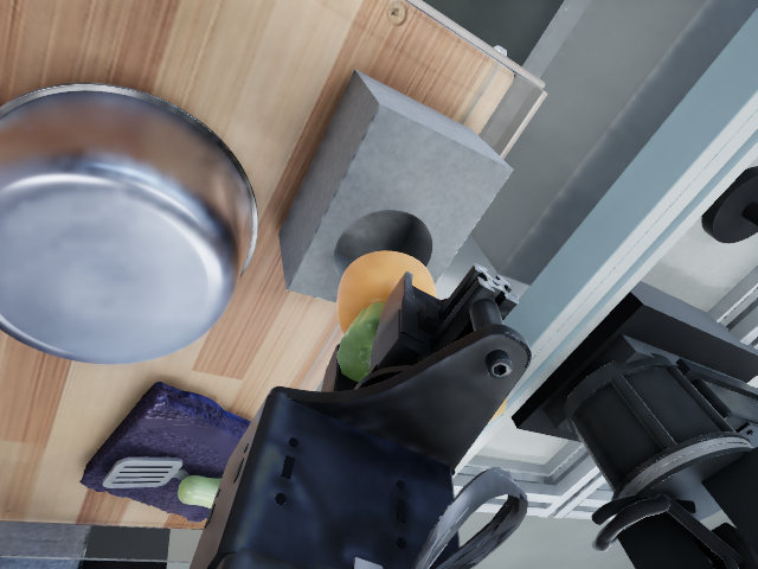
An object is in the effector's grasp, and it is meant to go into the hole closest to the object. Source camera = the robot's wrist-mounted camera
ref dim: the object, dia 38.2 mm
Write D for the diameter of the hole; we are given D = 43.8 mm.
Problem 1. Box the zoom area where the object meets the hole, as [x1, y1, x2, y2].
[260, 160, 490, 390]
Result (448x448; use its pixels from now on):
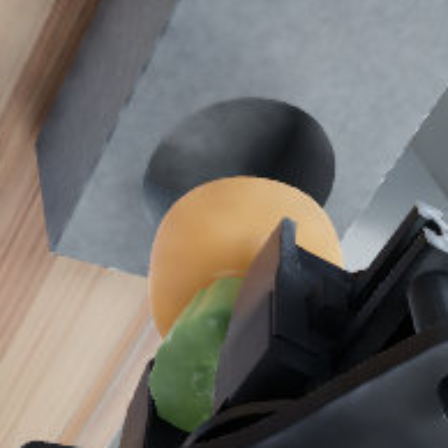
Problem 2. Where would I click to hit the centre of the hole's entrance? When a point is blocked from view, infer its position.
(240, 183)
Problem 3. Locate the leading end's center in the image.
(246, 254)
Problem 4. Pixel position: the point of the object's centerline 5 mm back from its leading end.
(246, 267)
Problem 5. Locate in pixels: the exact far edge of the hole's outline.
(268, 253)
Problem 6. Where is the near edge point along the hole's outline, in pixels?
(209, 104)
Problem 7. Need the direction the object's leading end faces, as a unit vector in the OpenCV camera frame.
[0.01, -0.52, 0.85]
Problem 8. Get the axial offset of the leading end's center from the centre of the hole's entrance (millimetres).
22.2
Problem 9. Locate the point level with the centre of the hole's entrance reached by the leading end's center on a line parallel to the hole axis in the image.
(222, 193)
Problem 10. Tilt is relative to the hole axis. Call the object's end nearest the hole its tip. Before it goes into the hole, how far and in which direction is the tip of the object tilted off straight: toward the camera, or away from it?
10.7° away from the camera
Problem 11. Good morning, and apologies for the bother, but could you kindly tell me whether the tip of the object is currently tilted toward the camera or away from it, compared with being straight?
Away
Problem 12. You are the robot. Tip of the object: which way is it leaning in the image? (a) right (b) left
a
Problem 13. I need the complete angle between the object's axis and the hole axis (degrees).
15.3
